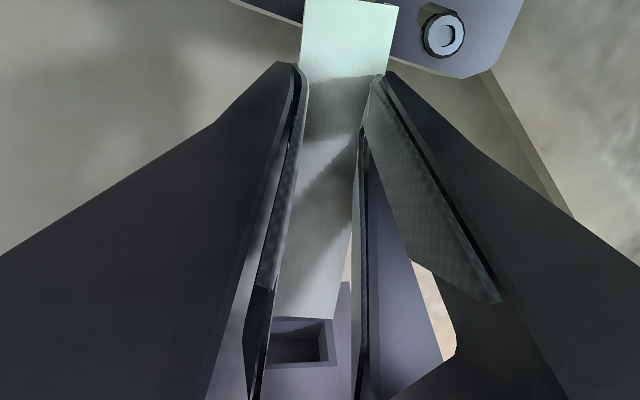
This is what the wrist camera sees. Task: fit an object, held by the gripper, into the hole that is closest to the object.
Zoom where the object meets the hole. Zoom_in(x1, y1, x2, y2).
zoom_in(130, 20, 510, 400)
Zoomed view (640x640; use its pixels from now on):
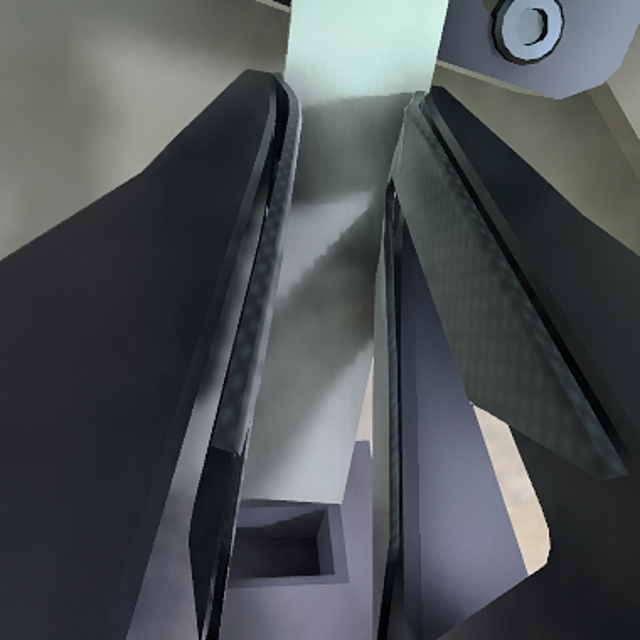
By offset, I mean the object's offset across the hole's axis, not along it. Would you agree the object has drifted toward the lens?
No
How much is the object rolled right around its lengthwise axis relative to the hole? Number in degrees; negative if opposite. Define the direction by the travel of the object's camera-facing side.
-5
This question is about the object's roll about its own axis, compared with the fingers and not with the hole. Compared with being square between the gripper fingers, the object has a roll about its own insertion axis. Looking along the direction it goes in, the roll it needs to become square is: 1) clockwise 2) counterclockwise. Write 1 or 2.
1
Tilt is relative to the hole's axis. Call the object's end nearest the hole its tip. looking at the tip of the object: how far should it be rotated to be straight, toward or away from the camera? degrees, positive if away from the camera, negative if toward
+18°
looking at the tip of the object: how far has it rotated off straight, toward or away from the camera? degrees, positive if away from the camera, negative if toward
-18°
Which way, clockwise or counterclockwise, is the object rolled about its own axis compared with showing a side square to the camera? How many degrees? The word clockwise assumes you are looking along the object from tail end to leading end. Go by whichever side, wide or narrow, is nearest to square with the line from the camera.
counterclockwise, 7 degrees
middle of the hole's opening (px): (274, 541)
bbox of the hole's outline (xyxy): [216, 505, 334, 580]
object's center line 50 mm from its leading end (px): (337, 184)
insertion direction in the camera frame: [-0.15, 0.67, 0.73]
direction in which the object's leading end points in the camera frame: [-0.14, 0.86, 0.48]
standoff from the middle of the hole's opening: 7.8 mm
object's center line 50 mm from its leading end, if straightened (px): (344, 255)
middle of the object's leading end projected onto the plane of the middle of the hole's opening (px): (285, 501)
